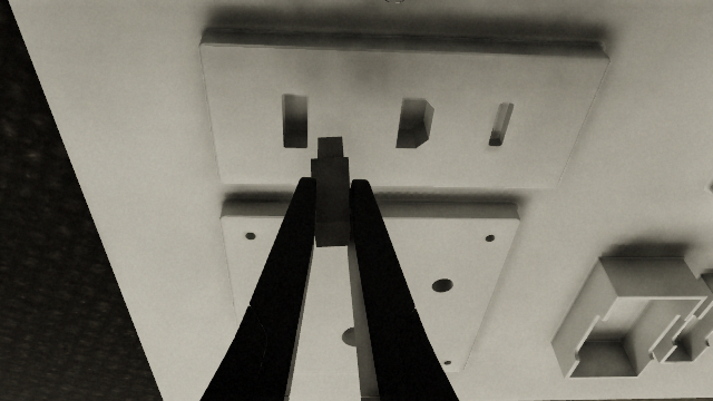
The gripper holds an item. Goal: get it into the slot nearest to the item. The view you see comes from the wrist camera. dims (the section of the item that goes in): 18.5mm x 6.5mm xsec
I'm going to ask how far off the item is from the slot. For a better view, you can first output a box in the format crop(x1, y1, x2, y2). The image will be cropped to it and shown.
crop(240, 30, 450, 240)
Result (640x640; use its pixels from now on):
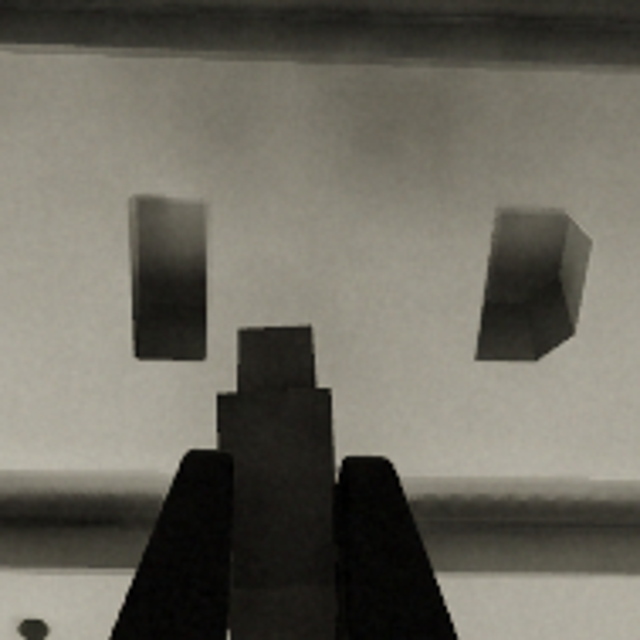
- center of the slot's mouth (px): (169, 282)
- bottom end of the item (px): (282, 403)
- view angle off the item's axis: 44°
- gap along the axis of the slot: 19.6 mm
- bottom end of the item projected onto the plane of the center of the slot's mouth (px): (279, 281)
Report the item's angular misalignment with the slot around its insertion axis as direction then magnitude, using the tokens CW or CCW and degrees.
CCW 6
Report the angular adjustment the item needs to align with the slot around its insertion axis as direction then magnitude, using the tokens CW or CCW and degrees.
CW 6
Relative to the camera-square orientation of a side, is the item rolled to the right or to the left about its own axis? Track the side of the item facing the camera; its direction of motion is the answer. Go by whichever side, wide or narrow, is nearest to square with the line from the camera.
left
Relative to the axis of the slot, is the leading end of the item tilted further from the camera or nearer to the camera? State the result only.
nearer
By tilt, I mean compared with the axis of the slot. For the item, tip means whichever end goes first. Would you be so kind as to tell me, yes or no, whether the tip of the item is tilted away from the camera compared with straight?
No
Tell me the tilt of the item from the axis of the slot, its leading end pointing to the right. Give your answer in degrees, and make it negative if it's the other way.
0
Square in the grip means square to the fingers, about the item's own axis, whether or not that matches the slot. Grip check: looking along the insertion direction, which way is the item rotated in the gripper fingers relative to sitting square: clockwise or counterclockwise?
Counterclockwise
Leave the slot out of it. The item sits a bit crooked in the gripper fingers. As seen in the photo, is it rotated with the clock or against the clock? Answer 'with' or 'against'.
against
